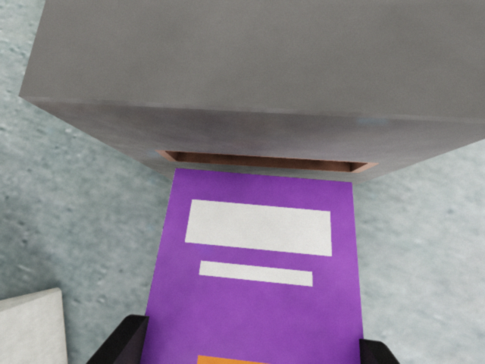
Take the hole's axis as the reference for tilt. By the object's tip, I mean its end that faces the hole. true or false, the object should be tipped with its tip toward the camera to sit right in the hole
true
